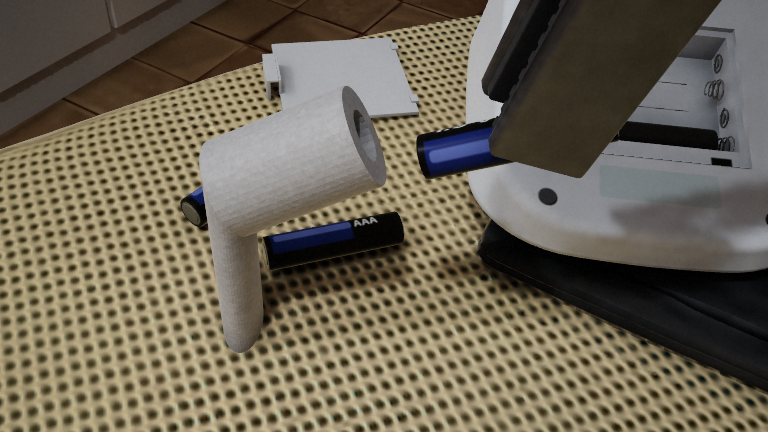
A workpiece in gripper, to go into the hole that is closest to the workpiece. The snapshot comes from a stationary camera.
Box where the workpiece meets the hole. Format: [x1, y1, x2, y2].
[310, 60, 520, 270]
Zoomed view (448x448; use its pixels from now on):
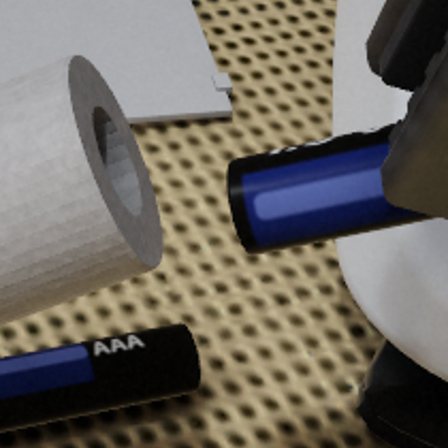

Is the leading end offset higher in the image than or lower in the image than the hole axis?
lower

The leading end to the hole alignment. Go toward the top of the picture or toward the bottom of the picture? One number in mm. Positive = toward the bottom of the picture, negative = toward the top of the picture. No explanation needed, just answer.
-9.4
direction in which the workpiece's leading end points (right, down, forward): [-0.94, 0.18, 0.28]
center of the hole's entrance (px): (117, 161)

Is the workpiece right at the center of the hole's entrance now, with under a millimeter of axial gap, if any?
no

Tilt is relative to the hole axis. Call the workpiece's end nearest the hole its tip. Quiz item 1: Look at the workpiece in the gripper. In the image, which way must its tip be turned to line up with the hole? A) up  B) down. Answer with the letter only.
B

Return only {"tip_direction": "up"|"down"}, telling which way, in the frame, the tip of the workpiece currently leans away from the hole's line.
{"tip_direction": "up"}
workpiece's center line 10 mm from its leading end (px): (327, 189)
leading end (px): (237, 208)
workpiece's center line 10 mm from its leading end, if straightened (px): (324, 176)

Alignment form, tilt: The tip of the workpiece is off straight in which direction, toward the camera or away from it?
The tip is off straight by 3.0° away from the camera.

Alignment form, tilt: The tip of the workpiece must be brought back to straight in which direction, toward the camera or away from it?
The tip must be brought back 3.0° toward the camera.
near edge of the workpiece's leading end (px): (226, 213)
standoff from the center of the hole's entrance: 10.4 mm
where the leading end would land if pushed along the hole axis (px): (148, 241)
